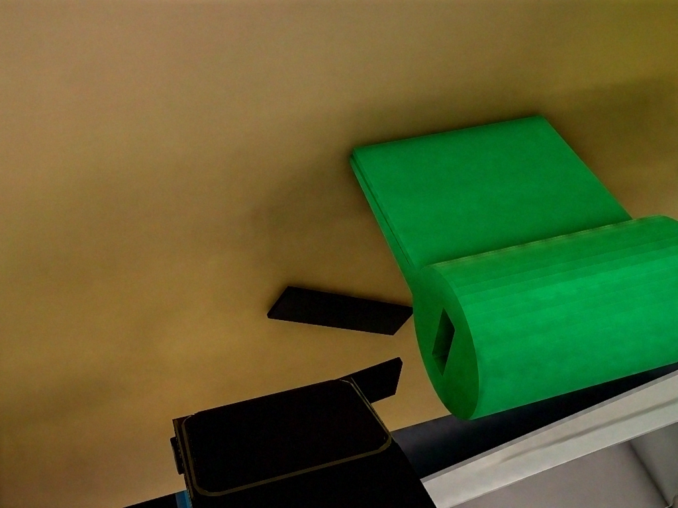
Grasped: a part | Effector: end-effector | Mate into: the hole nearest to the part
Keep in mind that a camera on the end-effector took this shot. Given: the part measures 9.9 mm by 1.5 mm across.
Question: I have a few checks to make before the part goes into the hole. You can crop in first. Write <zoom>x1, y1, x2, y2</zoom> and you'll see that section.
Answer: <zoom>340, 240, 540, 440</zoom>
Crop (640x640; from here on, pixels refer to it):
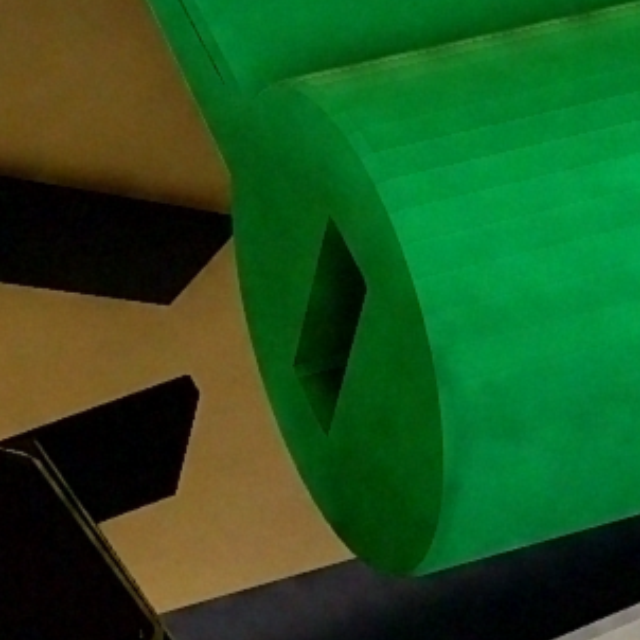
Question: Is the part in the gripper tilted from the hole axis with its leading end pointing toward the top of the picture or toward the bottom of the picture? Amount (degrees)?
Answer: up, 5 degrees
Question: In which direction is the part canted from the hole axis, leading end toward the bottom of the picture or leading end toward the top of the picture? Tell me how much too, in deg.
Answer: up, 5 degrees
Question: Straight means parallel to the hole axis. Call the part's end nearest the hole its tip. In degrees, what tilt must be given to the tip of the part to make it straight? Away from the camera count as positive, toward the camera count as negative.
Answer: -3°
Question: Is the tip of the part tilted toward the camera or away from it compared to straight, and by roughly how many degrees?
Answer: Away from the camera, 3°
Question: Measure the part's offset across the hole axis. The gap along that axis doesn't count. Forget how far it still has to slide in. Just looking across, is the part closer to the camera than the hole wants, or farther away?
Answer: farther away
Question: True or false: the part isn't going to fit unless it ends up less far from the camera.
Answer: True
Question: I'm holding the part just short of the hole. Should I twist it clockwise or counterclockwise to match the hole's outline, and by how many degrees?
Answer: Counterclockwise, 2 degrees.
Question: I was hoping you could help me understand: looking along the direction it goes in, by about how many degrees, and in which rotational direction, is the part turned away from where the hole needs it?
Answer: 2° clockwise
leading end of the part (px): (182, 435)
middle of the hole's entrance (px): (328, 329)
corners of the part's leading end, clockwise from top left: (188, 372), (201, 395), (177, 495), (165, 472)
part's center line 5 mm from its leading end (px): (96, 466)
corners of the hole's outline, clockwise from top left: (329, 212), (367, 285), (327, 439), (292, 368)
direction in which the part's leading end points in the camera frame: [0.91, -0.27, 0.31]
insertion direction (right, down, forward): [0.95, -0.20, 0.24]
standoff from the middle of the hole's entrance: 5.5 mm
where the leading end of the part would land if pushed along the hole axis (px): (279, 410)
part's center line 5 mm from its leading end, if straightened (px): (92, 458)
